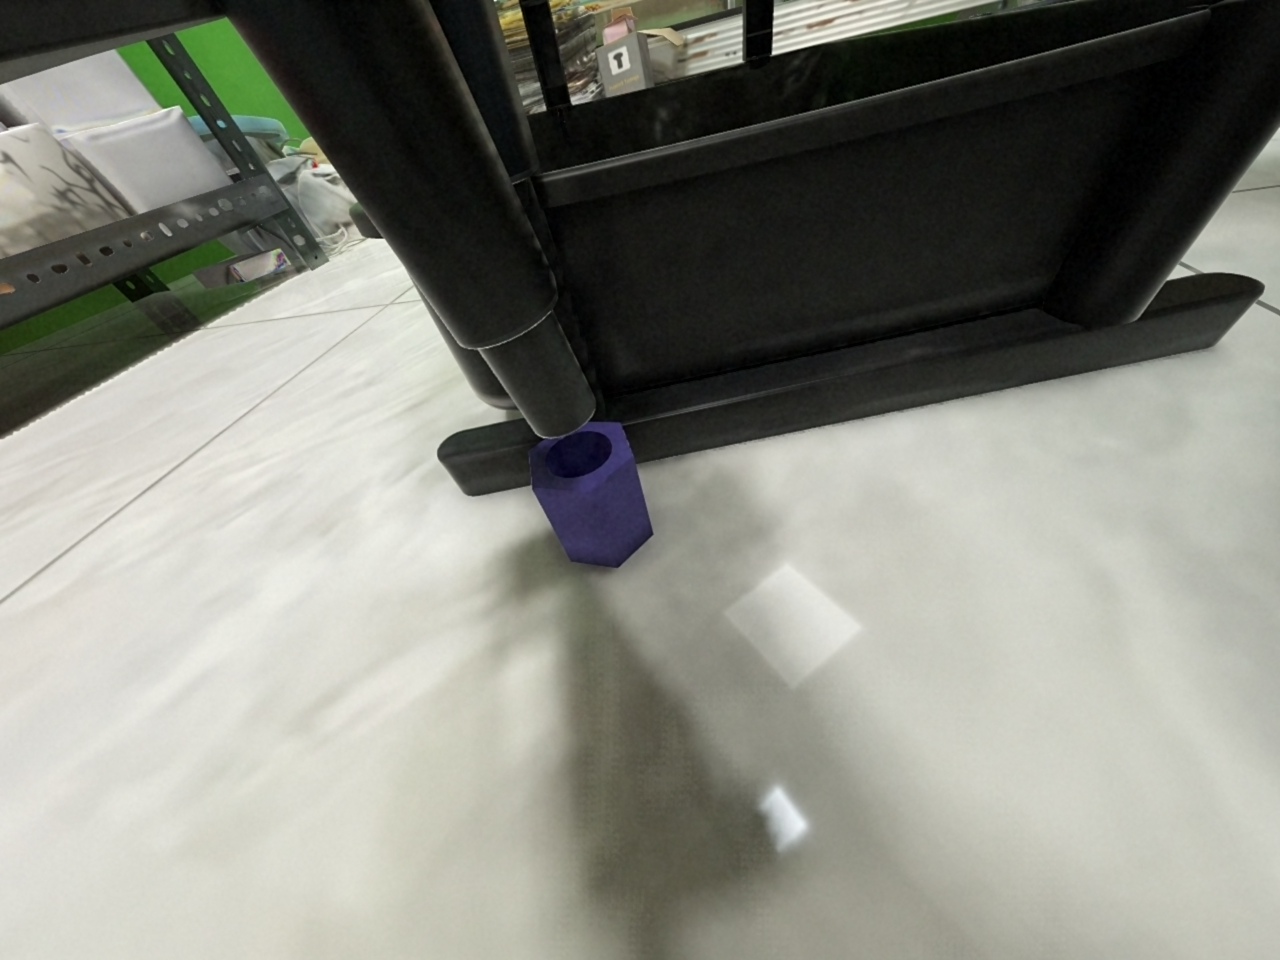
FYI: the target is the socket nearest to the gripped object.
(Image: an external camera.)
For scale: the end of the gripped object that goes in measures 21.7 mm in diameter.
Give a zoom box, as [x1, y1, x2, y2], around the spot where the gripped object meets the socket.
[210, 10, 740, 540]
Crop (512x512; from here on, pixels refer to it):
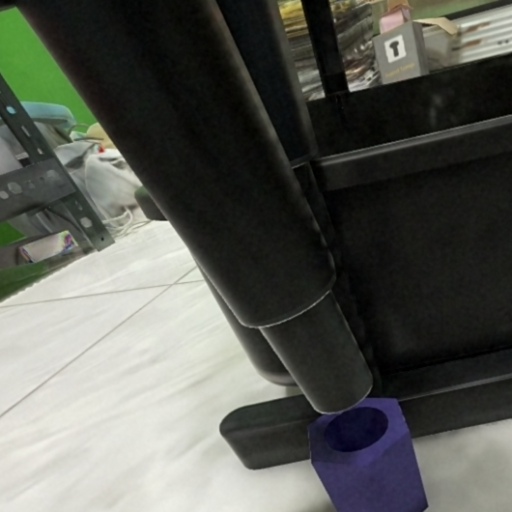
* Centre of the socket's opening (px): (355, 428)
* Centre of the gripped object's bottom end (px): (343, 391)
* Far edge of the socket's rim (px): (348, 409)
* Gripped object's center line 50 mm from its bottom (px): (250, 231)
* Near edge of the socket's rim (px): (363, 449)
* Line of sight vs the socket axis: 52°
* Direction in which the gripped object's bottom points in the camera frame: [0.30, 0.63, 0.71]
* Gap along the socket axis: 16.0 mm
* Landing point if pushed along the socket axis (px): (356, 427)
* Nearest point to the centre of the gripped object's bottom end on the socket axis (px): (342, 391)
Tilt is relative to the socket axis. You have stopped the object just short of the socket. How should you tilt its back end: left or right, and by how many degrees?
Right, 8°
